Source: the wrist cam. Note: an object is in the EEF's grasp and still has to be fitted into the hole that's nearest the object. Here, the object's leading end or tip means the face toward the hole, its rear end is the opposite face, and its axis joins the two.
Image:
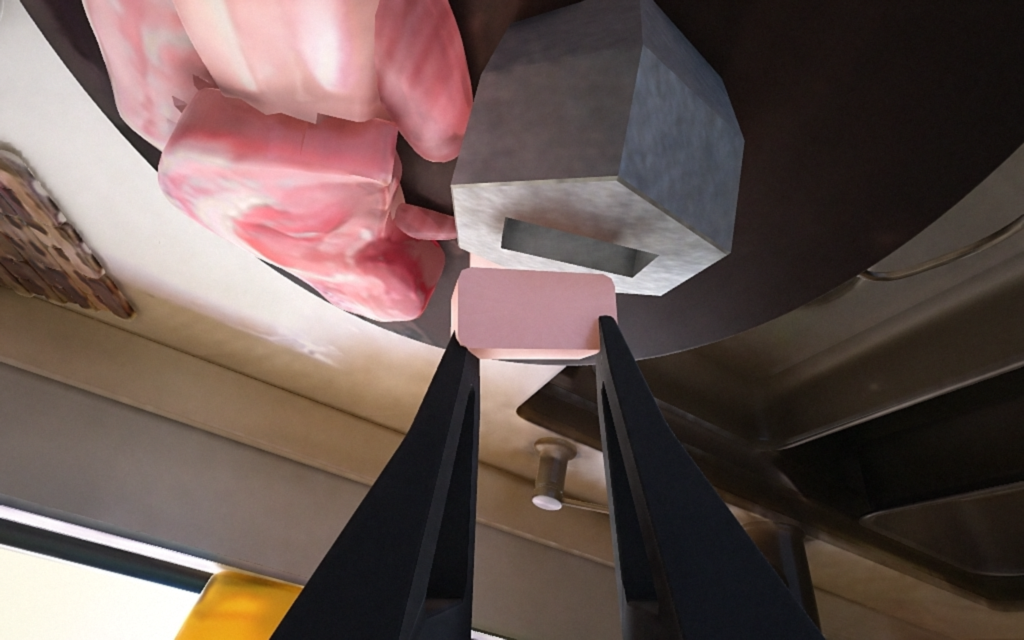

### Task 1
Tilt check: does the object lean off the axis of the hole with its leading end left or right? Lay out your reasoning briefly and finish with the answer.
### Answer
Leading end at (528, 282)
10 mm back along its center line: (529, 319)
If it were straight, that would be at (520, 318)
The difference has a component of 9.2 px right
At about 3.88 px/mm, that's 9.2 / 3.88 = 2.4 mm
Its rear end leans asin(2.4 / 10) = 14° that way, so its leading end points left
=> left

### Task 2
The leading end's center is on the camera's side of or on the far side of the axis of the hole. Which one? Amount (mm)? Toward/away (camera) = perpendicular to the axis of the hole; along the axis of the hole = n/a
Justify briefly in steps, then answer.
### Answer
Leading end at (528, 282), hole at (573, 250)
Gap along the axis ≈ 12.1 mm
Pushed straight in, it lands at (538, 240)
Its miss has a component of 3.3 px towards the camera
Scale that way ≈ 1.45 px/mm
Offset = 3.3 / 1.45 = 2.3 mm
=> 2.3 mm to the camera's side

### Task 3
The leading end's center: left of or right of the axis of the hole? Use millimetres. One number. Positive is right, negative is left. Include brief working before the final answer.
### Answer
Leading end at (528, 282), hole at (573, 250)
Gap along the axis ≈ 12.1 mm
Pushed straight in, it lands at (538, 240)
Its miss has a component of 37.0 px left
Scale that way ≈ 3.71 px/mm
Offset = 37.0 / 3.71 = 10.0 mm
=> -10.0

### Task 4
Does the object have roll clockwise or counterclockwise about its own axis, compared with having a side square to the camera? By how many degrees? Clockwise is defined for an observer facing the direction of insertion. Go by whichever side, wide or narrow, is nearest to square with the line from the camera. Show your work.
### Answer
Across its leading end, its midline runs from (456, 279) to (596, 285)
Square to the camera, that would run from (457, 284) to (601, 280)
So it's rolled about 15° clockwise
=> 15° clockwise

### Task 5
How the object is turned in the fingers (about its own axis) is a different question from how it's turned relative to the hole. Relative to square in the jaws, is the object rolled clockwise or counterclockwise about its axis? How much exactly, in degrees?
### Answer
17° clockwise

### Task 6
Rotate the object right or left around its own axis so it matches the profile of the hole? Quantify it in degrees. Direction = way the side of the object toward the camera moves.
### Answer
8° left
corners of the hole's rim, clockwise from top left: (504, 216), (660, 254), (630, 279), (500, 248)
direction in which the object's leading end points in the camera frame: [-0.02, -0.98, 0.20]
